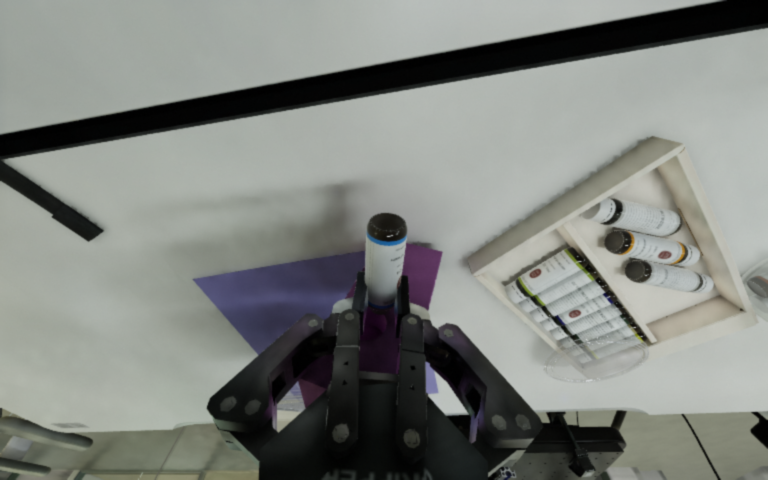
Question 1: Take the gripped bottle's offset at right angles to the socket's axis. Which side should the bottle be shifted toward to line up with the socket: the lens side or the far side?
the lens side
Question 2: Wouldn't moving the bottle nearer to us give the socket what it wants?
Yes
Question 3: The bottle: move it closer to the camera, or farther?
Closer
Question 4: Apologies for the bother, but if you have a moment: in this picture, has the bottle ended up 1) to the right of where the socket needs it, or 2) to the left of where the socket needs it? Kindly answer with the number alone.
1
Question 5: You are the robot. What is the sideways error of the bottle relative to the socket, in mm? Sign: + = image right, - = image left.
+9 mm
